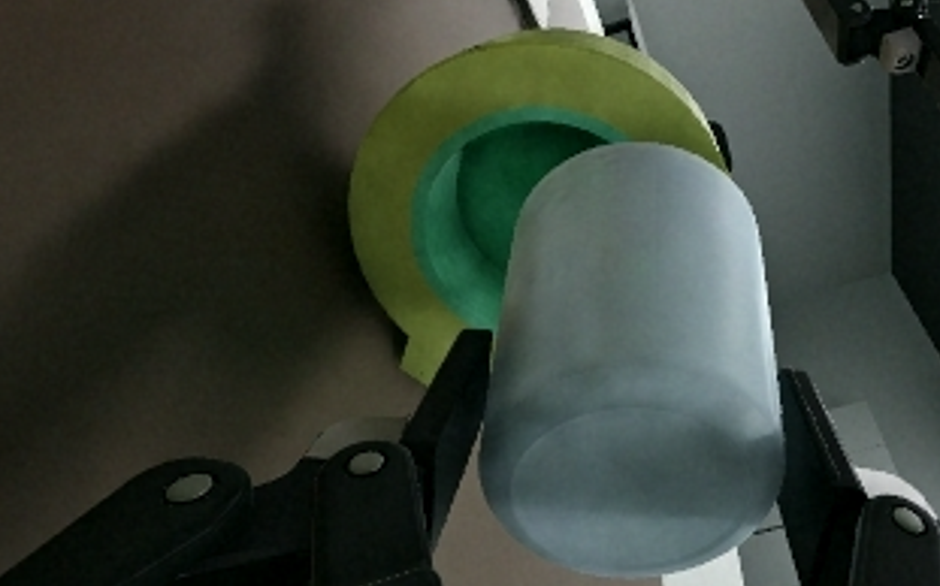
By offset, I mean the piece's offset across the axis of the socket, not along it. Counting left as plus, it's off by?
-29.5 mm
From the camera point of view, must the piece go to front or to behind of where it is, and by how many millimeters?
To behind, 7.2 mm
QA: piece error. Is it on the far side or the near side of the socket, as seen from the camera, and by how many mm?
Near side, 7.2 mm
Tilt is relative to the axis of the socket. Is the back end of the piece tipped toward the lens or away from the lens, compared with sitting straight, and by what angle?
Away from the lens, 5°
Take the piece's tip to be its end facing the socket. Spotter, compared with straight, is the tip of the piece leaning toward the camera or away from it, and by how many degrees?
Toward the camera, 5°
